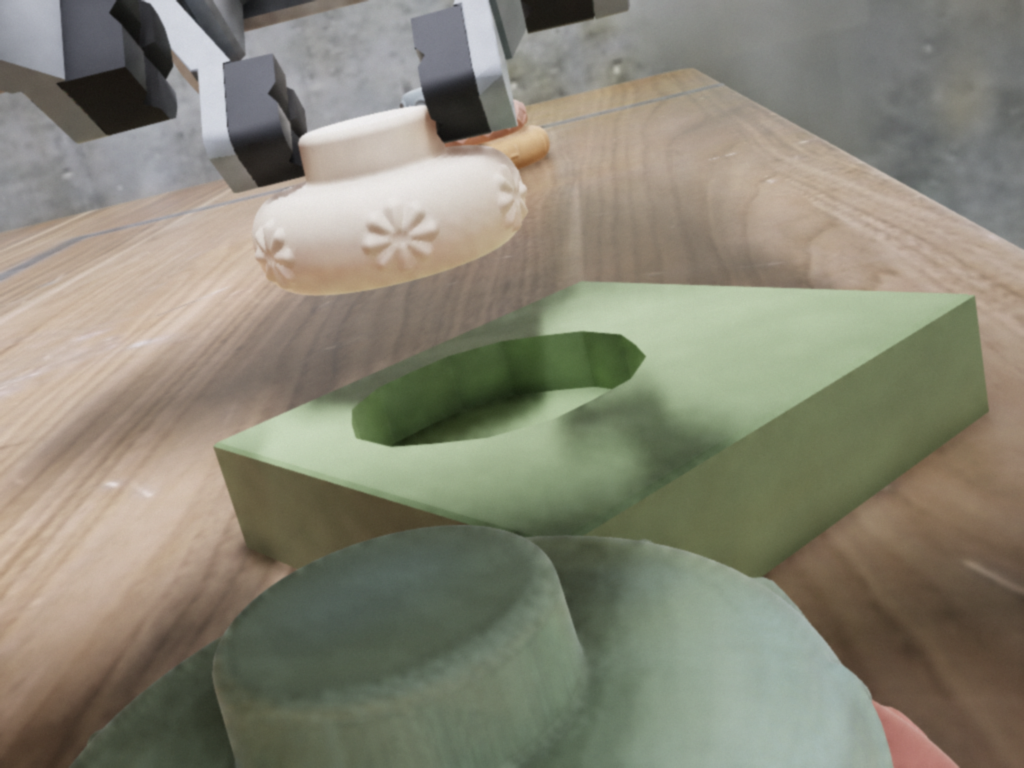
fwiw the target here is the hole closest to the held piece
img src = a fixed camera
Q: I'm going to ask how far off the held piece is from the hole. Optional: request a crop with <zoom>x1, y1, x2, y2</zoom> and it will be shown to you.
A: <zoom>180, 0, 810, 630</zoom>
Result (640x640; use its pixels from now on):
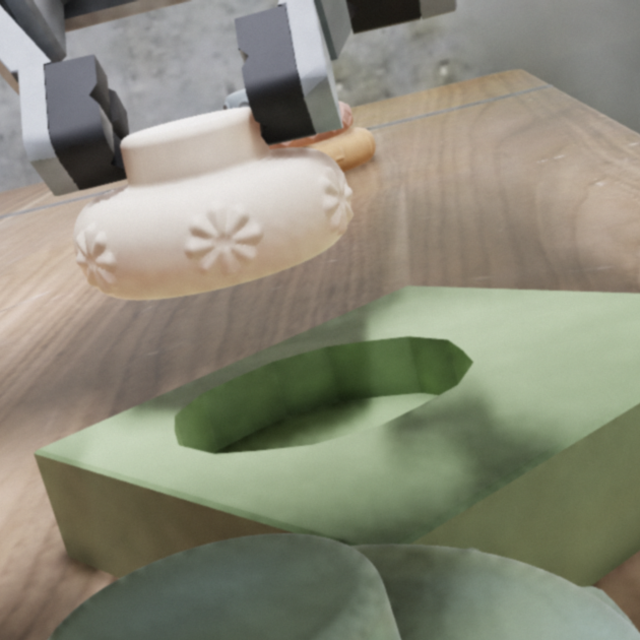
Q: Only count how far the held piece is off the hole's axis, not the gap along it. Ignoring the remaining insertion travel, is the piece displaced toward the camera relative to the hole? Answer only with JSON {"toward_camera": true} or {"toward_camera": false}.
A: {"toward_camera": false}
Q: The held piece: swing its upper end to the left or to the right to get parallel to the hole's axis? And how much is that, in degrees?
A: Left, 1°
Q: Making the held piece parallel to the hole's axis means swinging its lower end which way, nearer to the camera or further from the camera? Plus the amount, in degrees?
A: Nearer, 1°
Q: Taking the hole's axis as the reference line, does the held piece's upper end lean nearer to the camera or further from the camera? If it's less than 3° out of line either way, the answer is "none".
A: none
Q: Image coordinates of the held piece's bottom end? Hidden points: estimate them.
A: [224, 265]
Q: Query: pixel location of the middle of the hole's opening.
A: [320, 389]
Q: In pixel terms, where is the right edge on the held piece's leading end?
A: [344, 236]
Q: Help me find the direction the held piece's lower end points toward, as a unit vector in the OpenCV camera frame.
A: [0.22, 0.93, 0.31]
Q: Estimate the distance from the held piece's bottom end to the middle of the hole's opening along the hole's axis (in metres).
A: 0.0213 m
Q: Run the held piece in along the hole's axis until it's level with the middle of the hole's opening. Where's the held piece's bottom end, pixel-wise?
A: [253, 371]
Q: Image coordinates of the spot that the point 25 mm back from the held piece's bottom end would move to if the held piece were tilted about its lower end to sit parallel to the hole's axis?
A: [188, 133]
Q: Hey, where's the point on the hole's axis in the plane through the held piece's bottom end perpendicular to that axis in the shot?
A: [290, 273]
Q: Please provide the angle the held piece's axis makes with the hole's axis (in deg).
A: 1°
